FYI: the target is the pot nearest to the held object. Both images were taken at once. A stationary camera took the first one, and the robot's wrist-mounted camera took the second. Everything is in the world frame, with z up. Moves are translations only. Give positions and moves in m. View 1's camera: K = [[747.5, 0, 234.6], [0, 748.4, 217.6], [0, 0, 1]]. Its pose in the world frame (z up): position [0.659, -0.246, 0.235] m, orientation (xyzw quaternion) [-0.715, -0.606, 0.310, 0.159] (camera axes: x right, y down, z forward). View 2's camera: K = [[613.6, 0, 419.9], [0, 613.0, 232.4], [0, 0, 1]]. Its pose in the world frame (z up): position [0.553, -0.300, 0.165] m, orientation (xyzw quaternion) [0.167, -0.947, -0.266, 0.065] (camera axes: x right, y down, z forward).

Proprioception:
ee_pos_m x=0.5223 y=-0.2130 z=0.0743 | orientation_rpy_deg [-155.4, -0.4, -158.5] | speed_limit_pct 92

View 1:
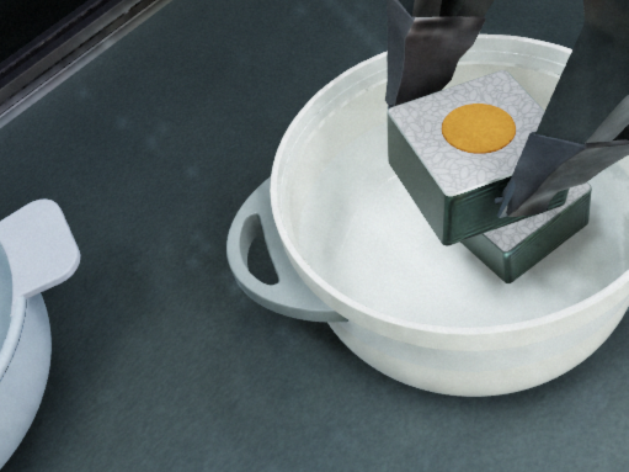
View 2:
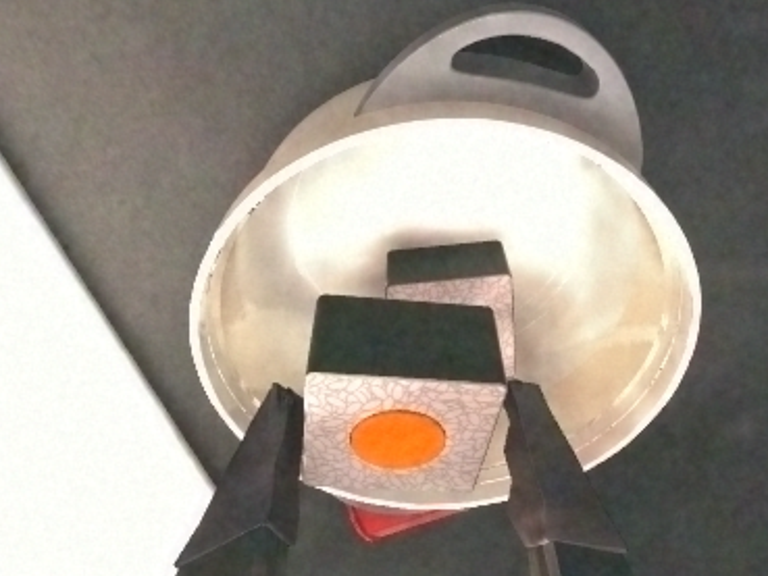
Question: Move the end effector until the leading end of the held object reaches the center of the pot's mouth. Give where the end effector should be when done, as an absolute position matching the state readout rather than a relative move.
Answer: x=0.5106 y=-0.2138 z=0.0710
